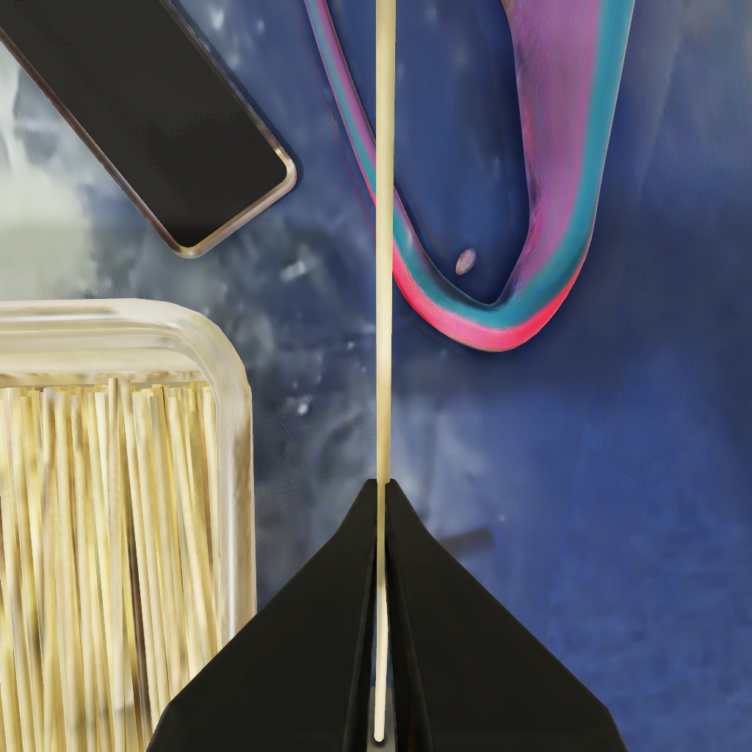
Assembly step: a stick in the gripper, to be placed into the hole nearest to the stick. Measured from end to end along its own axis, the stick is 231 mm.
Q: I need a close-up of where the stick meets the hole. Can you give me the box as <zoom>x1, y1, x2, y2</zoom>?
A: <zoom>320, 652, 420, 752</zoom>
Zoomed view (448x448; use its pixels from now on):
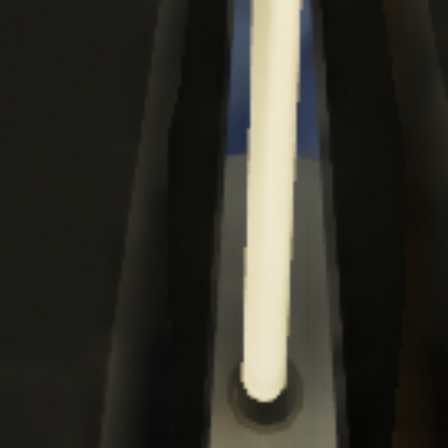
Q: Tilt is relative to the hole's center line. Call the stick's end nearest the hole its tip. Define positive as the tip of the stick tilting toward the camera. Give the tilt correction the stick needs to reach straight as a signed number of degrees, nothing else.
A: 4
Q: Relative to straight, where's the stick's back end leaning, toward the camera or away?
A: It's leaning toward the camera.
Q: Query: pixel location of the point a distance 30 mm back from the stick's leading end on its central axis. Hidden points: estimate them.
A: [266, 146]
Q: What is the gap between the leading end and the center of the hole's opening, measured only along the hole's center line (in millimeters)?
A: 3 mm
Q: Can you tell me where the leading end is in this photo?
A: [264, 374]
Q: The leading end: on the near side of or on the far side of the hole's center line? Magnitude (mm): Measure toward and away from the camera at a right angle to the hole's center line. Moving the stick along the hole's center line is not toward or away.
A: 0 mm
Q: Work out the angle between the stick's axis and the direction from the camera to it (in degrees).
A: 26°
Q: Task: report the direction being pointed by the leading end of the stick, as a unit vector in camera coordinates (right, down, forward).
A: [0.00, 0.94, 0.34]
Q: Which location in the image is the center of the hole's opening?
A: [265, 391]
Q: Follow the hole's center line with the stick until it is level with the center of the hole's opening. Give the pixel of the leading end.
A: [264, 395]
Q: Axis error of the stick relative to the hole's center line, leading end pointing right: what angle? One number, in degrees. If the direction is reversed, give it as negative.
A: 0
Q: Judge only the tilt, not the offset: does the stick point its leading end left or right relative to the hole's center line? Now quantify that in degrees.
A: 0°
